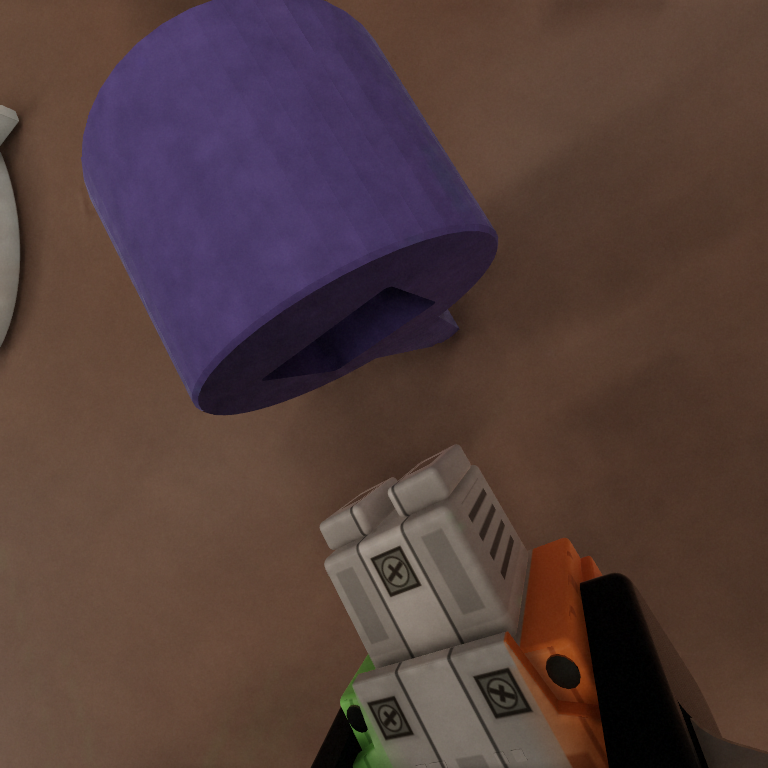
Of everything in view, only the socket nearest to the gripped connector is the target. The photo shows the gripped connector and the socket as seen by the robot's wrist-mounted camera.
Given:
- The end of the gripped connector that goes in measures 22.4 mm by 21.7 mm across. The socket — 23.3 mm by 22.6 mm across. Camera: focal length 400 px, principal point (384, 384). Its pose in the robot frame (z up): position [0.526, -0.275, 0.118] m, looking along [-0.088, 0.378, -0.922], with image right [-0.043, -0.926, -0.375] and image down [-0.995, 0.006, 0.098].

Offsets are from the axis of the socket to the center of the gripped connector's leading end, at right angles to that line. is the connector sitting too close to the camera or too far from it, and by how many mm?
too far from the camera, 5.8 mm
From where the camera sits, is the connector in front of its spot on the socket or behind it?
behind
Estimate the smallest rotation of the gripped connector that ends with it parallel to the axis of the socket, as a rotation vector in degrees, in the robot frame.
[1, -1, 0]
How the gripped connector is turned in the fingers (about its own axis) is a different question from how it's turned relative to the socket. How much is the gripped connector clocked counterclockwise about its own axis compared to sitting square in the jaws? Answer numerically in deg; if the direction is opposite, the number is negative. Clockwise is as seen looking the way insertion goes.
0.4
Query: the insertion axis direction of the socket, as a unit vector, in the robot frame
[0.87, 0.49, 0.00]
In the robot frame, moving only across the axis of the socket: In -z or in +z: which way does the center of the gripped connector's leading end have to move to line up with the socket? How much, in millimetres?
2.5 mm +z
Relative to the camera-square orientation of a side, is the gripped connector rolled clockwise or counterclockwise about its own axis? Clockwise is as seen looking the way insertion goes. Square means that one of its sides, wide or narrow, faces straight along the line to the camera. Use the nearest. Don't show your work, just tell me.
Counterclockwise
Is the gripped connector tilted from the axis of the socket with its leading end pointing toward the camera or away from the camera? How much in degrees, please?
1.5 degrees away
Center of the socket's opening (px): (356, 338)
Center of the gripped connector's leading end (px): (390, 481)
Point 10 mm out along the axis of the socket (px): (387, 393)
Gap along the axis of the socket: 22.4 mm
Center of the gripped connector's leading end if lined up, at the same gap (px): (428, 465)
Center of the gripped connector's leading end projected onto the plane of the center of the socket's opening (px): (325, 364)
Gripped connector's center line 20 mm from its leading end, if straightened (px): (452, 594)
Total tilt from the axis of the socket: 1.5 degrees
